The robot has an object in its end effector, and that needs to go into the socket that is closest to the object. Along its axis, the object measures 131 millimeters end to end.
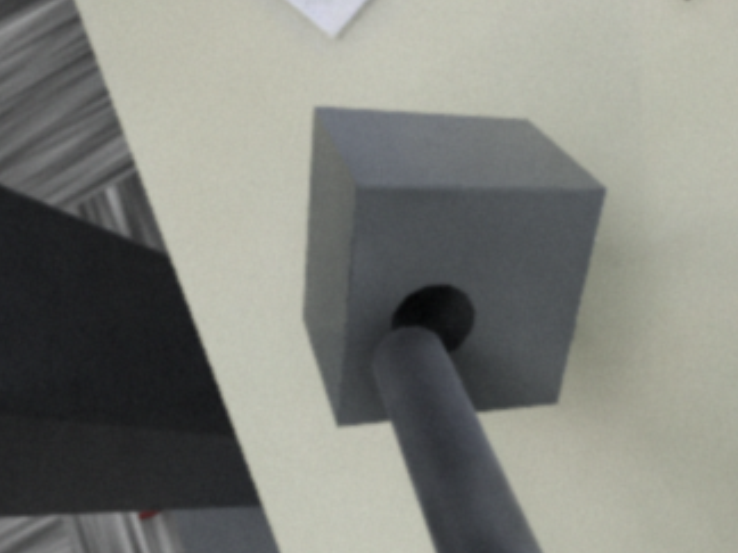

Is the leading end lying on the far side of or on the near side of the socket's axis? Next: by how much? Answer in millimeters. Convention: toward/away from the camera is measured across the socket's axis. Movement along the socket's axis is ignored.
far side, 1.9 mm
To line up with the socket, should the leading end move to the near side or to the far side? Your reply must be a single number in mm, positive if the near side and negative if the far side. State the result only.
1.9
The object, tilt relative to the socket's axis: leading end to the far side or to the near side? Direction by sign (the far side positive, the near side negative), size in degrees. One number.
1
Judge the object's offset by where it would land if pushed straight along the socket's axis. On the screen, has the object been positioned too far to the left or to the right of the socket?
It has been positioned too far to the left.
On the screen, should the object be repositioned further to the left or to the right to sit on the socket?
It should be repositioned further to the right.
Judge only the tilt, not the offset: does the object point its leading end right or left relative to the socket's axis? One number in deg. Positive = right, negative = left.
2
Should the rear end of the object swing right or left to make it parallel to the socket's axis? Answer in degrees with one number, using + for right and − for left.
2
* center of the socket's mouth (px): (433, 322)
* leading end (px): (406, 352)
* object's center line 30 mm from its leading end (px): (461, 484)
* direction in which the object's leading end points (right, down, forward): [-0.37, -0.50, 0.78]
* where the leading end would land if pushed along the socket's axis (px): (404, 348)
